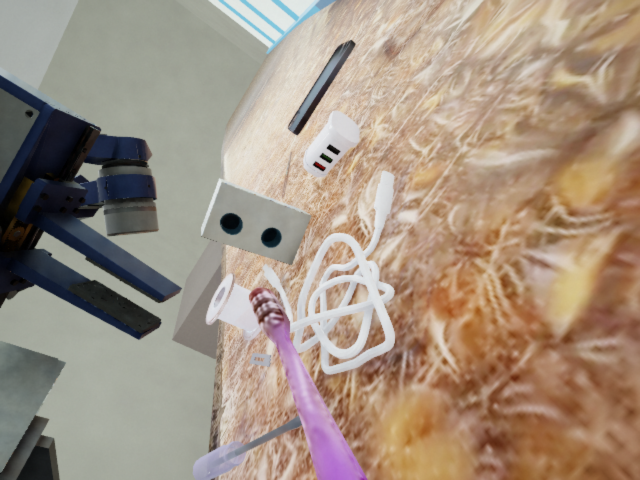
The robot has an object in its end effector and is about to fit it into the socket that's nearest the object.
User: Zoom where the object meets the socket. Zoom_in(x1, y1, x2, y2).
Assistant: zoom_in(140, 180, 340, 380)
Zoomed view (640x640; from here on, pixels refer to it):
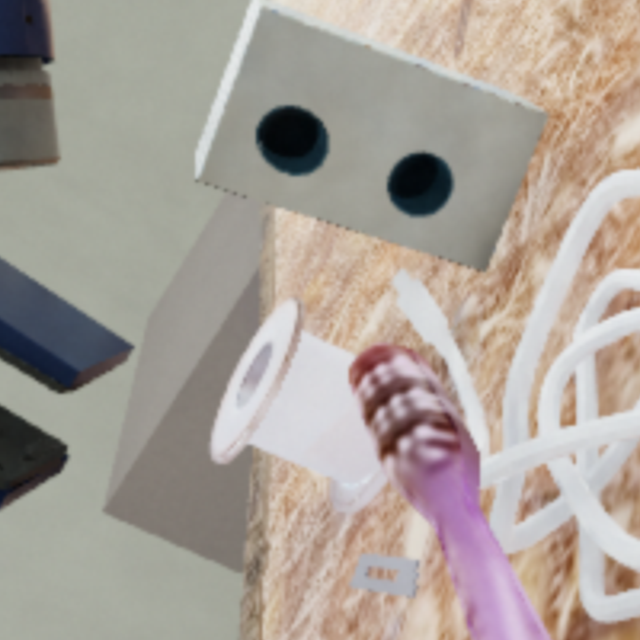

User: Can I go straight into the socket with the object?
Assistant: Not yet. Tilt the object's tail end 5 deg to the left and 13 deg toward the top of the picture, pivoting on its leading end. Shift the object 3.7 mm toward the top of the picture. Then guide it straight in.

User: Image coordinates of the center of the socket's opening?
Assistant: [292, 141]

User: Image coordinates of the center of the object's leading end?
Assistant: [384, 359]

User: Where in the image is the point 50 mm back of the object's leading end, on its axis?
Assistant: [484, 585]

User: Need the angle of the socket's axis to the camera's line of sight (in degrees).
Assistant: 12 deg

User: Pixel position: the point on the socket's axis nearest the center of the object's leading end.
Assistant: [377, 338]

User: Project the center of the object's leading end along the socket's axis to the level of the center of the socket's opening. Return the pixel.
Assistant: [296, 154]
